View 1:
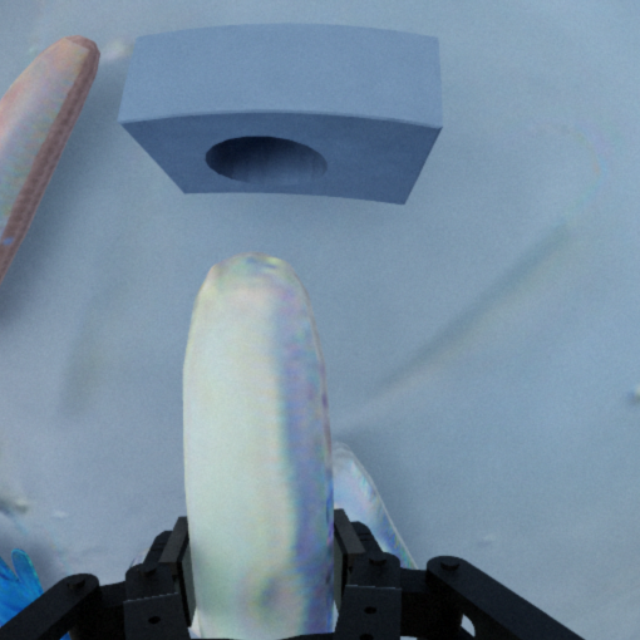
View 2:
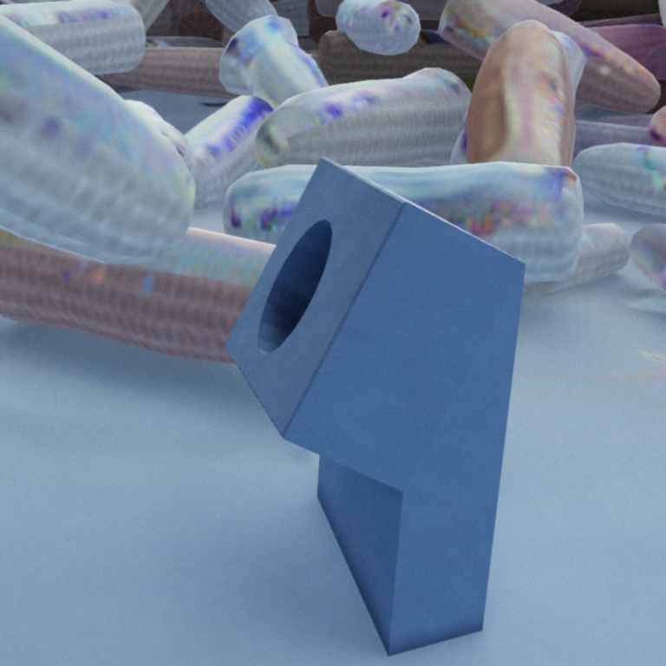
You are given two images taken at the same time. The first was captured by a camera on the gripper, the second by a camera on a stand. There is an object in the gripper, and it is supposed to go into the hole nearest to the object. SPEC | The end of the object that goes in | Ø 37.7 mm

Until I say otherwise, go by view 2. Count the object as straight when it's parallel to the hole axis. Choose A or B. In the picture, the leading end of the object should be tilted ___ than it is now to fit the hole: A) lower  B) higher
B

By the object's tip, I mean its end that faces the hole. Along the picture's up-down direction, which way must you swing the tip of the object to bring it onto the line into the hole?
Upward

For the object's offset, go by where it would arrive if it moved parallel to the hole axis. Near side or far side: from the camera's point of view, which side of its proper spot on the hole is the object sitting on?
Far side

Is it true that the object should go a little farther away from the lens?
No

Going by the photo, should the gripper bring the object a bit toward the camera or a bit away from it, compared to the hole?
A bit toward the camera, 2.0 mm.

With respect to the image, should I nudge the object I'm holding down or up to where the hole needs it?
down

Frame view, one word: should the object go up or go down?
down

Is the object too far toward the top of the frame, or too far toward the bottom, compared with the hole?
Too far toward the top

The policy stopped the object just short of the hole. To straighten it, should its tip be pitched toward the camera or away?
Its tip should be pitched toward the camera.

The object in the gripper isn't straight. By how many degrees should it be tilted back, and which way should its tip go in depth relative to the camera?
9°, tip toward the camera
